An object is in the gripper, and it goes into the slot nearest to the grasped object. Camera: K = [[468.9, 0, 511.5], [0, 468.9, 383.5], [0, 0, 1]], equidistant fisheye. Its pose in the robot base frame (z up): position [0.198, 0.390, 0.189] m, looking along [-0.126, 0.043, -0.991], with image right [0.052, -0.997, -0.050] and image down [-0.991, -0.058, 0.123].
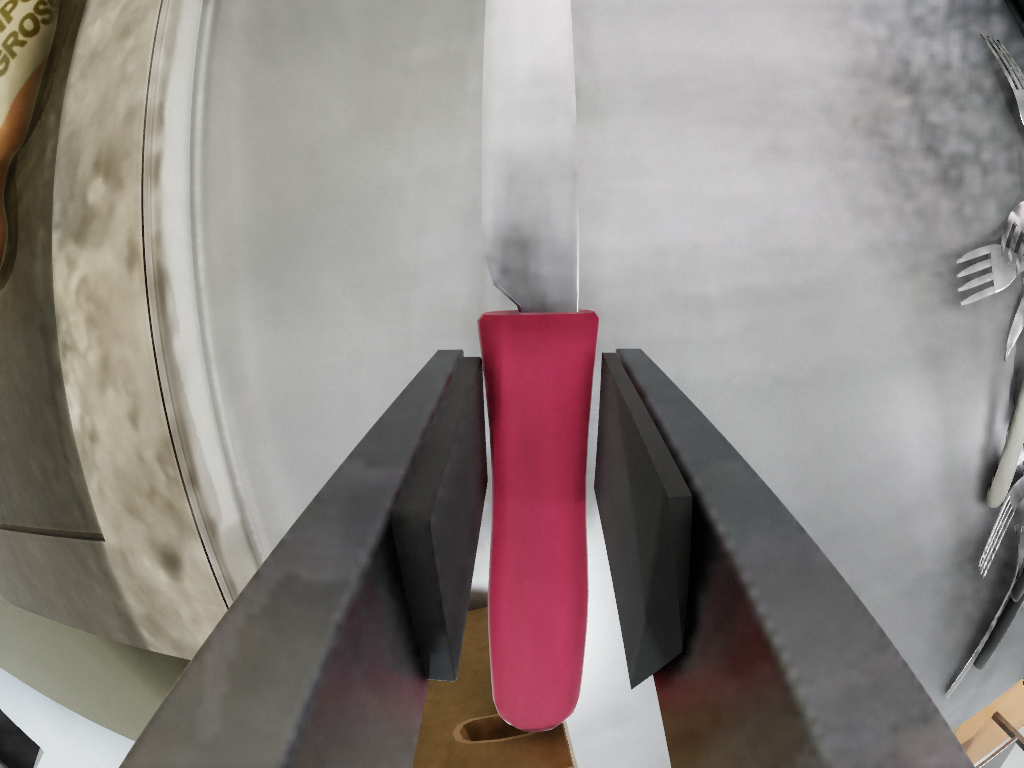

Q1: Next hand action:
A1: Swing the object's back end 10° left and 13° away from the camera, pivoting on its leading end. Shift the object 9.0 mm left and 7.2 mm away from the camera. Then push it straight in.
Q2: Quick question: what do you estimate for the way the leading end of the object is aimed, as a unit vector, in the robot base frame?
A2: [-0.99, -0.06, -0.16]
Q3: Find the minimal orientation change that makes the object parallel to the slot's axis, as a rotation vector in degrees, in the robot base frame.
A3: [-3, 9, 14]
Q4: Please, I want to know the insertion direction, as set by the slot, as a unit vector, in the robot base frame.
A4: [-0.95, -0.30, 0.00]
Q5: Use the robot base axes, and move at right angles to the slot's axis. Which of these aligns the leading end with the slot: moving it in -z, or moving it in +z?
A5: -z
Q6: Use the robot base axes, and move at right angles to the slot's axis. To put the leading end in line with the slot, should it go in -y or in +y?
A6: +y
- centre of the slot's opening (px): (499, 727)
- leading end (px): (535, 724)
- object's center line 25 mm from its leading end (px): (537, 667)
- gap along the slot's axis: 3.5 mm
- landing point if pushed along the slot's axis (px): (539, 732)
